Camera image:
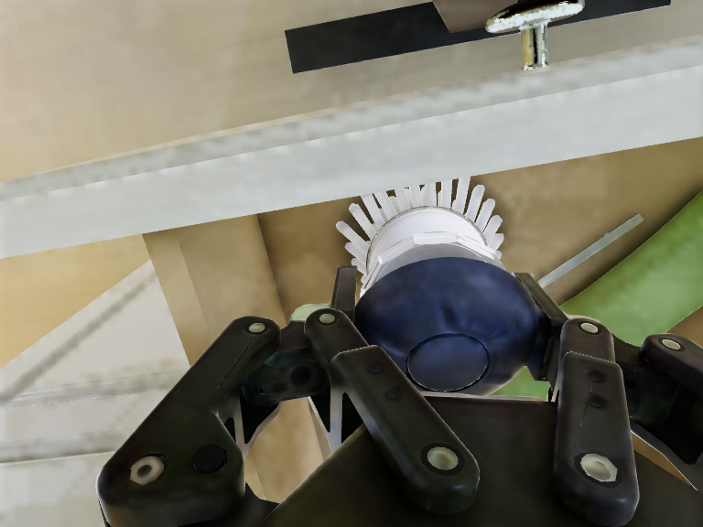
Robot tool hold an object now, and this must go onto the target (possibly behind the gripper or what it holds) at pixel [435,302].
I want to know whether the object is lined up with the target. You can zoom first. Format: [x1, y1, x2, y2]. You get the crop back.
[310, 170, 590, 450]
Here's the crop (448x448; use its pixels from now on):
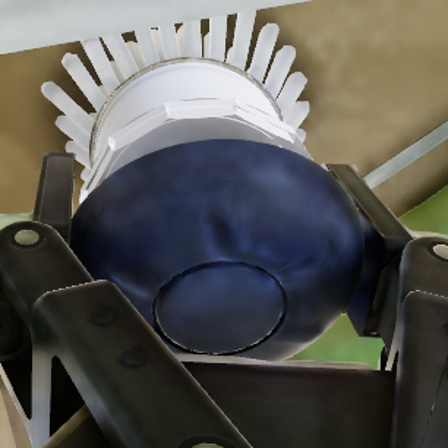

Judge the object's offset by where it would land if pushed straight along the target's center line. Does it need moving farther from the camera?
No.

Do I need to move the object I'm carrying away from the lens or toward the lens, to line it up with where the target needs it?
I need to move it toward the lens.

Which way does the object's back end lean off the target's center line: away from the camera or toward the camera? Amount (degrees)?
away, 14°

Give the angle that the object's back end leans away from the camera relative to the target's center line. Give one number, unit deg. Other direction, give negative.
14

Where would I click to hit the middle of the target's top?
(200, 211)

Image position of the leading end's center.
(209, 259)

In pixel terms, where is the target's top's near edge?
(176, 99)

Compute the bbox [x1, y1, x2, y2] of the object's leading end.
[62, 137, 361, 357]

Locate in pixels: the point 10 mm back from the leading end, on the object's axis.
(216, 296)

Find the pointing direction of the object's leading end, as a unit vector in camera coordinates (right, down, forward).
[0.02, -0.57, 0.82]

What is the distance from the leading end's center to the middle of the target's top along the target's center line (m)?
0.015 m

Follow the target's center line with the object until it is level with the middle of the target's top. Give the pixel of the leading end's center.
(201, 225)

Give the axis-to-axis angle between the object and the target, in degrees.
14°
